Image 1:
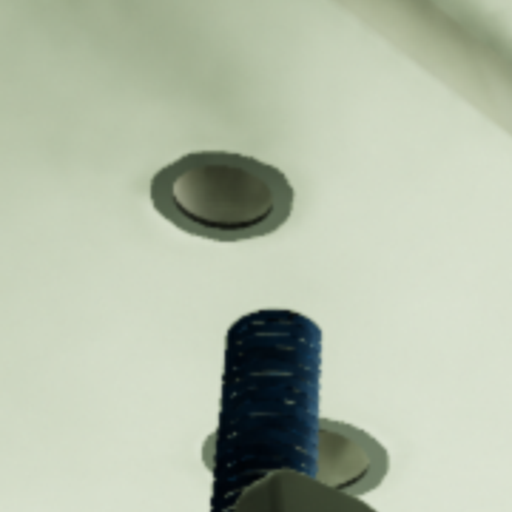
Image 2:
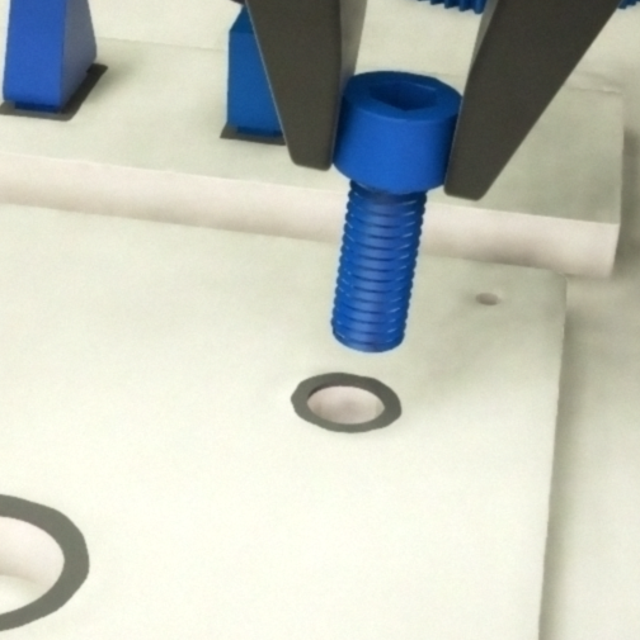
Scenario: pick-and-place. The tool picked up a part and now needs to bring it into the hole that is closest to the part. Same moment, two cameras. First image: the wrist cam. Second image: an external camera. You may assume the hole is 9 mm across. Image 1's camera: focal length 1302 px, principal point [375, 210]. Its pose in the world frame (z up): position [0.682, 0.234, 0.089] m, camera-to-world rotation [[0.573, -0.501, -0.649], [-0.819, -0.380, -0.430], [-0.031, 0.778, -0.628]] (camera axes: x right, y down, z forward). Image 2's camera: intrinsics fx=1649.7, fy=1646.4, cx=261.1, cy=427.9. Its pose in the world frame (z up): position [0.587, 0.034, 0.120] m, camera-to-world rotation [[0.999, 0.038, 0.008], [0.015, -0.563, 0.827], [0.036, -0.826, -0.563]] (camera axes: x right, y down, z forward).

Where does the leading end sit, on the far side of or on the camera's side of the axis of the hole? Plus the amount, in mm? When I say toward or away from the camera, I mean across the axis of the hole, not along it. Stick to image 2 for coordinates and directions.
6 mm to the camera's side
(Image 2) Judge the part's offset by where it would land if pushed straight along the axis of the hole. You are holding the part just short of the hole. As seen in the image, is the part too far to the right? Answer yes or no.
Yes
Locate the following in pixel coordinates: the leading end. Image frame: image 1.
[274, 334]
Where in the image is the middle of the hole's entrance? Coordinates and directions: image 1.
[222, 198]
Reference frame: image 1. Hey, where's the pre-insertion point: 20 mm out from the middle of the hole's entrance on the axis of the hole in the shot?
[196, 390]
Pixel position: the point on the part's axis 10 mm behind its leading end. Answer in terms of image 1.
[267, 436]
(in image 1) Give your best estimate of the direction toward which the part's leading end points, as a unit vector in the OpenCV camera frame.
[0.00, -0.75, 0.66]
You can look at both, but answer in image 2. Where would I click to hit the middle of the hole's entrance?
[345, 402]
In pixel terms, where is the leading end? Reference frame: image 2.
[367, 333]
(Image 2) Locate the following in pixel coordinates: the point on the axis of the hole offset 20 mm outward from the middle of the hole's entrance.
[357, 250]
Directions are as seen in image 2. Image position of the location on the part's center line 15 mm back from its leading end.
[385, 210]
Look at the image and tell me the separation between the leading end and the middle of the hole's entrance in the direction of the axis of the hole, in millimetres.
13
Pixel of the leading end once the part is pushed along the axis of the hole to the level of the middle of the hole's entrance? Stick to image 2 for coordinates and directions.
[358, 430]
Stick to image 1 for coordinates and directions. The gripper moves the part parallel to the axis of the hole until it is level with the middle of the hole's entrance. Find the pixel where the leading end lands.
[285, 215]
